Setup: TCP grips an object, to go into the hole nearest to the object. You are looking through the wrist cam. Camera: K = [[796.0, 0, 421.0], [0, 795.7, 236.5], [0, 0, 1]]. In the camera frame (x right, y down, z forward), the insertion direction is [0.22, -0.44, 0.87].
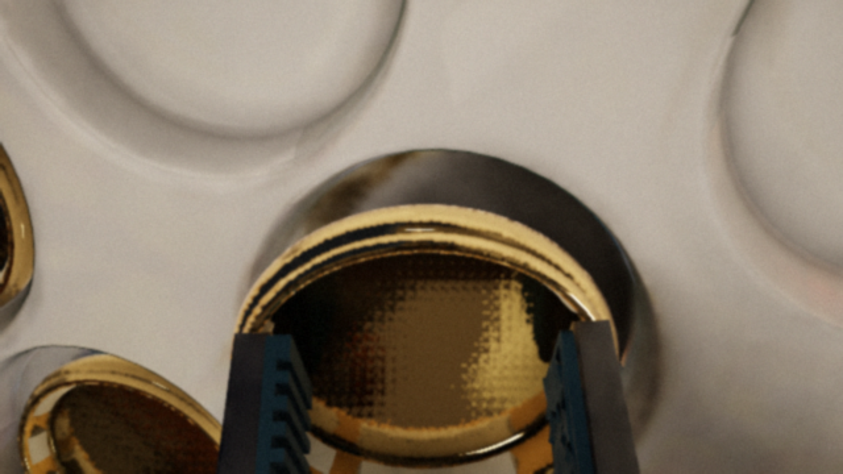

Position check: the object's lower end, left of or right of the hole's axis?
Left
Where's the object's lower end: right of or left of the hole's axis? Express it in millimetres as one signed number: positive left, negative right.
3.3
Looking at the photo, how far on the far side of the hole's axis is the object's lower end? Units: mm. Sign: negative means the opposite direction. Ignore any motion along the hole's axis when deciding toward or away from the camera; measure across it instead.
-7.8
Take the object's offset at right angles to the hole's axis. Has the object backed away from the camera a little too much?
No
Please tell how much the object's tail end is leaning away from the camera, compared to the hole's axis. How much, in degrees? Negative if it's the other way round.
6
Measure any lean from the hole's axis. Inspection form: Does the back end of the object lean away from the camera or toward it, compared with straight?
The back end leans 6° away from the camera.
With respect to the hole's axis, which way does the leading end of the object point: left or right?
Left
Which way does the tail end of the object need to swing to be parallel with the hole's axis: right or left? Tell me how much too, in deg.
15° left
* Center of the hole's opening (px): (442, 350)
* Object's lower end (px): (424, 349)
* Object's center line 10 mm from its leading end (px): (425, 391)
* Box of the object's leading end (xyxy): [242, 199, 605, 464]
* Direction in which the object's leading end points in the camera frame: [-0.01, -0.59, 0.81]
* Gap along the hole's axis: 12.3 mm
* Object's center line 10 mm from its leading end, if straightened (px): (411, 382)
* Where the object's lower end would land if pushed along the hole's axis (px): (438, 314)
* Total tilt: 16°
